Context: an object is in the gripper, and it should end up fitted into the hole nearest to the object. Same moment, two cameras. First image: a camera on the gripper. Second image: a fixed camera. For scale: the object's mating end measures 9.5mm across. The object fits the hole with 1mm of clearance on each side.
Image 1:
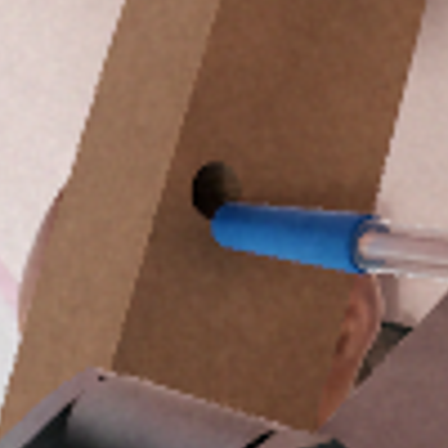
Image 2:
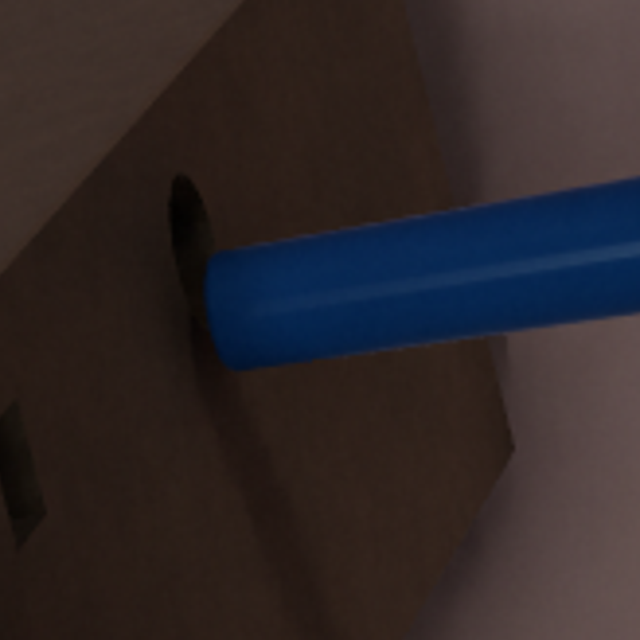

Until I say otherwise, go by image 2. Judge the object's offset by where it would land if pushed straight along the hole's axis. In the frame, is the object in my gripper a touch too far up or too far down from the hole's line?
down
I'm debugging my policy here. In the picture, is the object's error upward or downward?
Downward
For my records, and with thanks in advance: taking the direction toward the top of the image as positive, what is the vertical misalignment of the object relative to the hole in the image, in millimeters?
-4.6 mm
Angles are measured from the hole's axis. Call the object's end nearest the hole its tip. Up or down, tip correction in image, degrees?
Down 2°
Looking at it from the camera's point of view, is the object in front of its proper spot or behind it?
front
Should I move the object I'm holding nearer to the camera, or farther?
I should move it farther.
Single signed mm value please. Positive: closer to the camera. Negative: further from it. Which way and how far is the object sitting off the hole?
4.8
